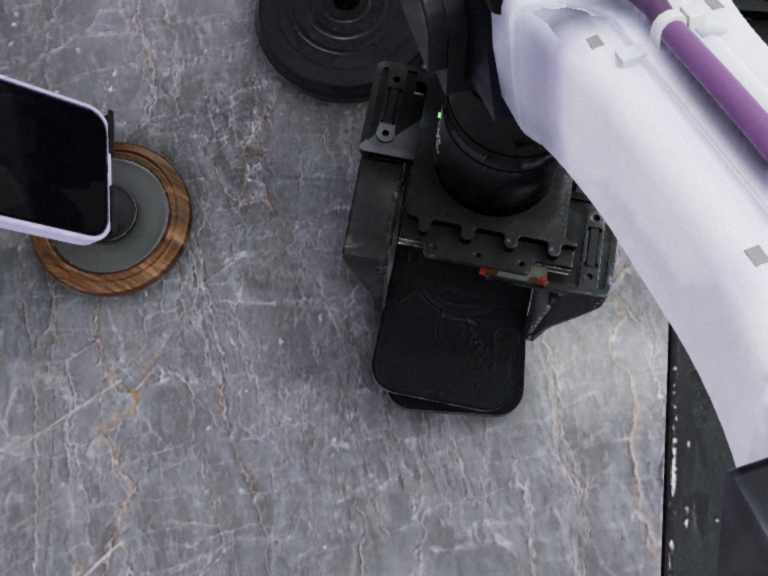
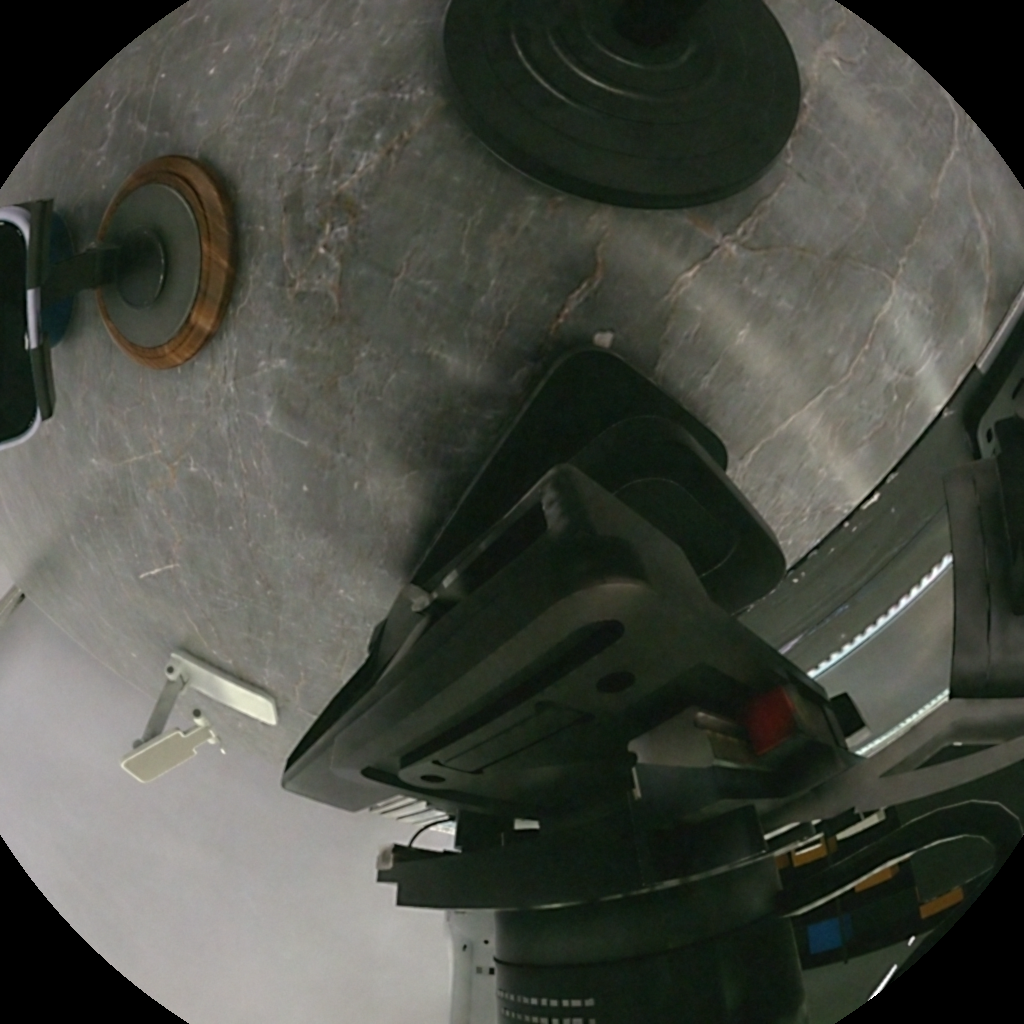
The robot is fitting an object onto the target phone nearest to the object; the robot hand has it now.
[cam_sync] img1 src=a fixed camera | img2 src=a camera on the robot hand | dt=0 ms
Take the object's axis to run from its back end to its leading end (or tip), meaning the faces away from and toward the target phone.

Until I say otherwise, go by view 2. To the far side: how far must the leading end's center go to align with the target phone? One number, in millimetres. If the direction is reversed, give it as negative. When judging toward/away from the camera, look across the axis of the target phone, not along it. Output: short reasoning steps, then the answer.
View 2: leading end at (544, 607), target phone at (545, 551)
View 1: leading end at (463, 263), target phone at (460, 277)
Let g be the gap along the axis, d the offset away from view 2's camera, and s the offset to the right in view 2
s ≈ -0.4 mm
In view 2 it looks 19.3 mm out along the axis: 0.65 g + 0.76 d = 19.3
In view 1 it looks 7.7 mm out along the axis: 0.29 g - 0.72 d + 0.63 s = 7.7
Solving: g = 29.0 mm, d = 0.6 mm
Answer: -0.6

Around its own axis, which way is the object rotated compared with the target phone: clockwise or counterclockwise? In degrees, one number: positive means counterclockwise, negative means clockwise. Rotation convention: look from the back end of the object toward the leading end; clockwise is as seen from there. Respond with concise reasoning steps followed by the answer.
Across its leading end, its midline runs from (453, 557) to (614, 644)
Matched to the target phone, that would run from (446, 564) to (623, 639)
So it's rolled about 7° clockwise
Answer: -7

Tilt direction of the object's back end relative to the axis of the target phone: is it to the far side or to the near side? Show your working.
If it were straight, the object would be seen about 48° from end-on
It's seen about 56° from end-on
Its back end leans 56 - 48 = 8° to the far side, so its leading end points to the near side
Answer: far side

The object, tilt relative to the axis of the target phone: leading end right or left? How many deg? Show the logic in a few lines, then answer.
Leading end at (544, 607)
10 mm back along its center line: (543, 632)
If it were straight, that would be at (544, 629)
The difference has a component of 1.5 px left
At about 3.04 px/mm, that's 1.5 / 3.04 = 0.5 mm
Its back end leans asin(0.5 / 10) = 3° that way, so its leading end points right
Answer: right, 3 degrees
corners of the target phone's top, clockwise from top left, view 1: (405, 151), (531, 158), (520, 413), (386, 403)
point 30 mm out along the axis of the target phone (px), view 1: (463, 261)
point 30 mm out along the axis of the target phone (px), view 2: (545, 608)
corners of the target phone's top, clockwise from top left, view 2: (584, 339), (741, 462), (520, 667), (393, 614)
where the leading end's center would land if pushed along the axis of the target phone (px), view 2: (544, 552)
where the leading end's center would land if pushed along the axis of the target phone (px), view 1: (460, 278)
